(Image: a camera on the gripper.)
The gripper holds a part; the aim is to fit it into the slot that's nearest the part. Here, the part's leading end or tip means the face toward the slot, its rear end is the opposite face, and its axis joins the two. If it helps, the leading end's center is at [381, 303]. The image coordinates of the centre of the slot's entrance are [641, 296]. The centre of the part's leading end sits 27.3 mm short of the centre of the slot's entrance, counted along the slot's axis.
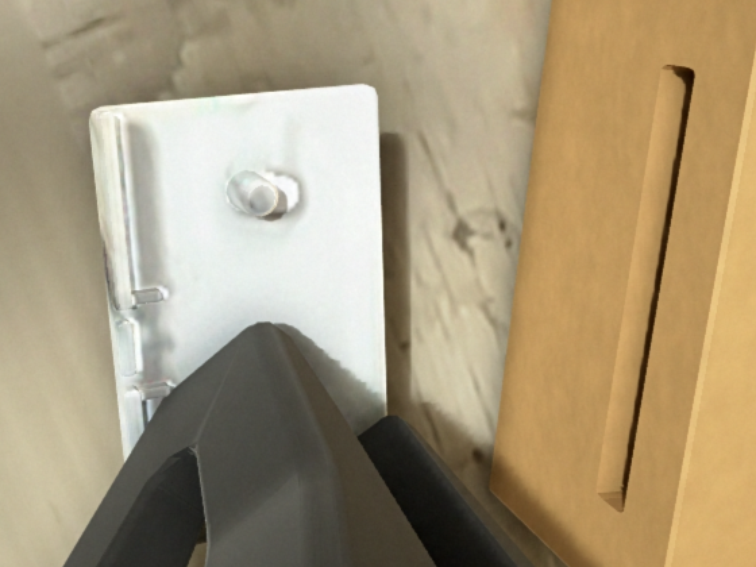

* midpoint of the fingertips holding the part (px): [291, 411]
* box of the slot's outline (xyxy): [595, 63, 696, 516]
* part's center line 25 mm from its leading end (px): [133, 344]
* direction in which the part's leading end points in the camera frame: [0.93, -0.14, 0.33]
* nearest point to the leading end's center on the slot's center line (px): [398, 299]
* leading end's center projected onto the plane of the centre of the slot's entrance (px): [618, 300]

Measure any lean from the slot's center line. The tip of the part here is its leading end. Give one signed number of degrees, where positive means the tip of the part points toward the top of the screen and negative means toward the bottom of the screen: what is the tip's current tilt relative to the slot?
8

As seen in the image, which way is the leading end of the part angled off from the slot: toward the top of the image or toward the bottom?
top

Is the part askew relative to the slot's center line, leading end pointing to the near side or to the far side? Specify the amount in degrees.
far side, 1°

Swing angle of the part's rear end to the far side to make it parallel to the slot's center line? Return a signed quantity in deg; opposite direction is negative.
1

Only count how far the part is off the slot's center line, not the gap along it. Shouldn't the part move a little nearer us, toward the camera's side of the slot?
Yes

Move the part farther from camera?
No
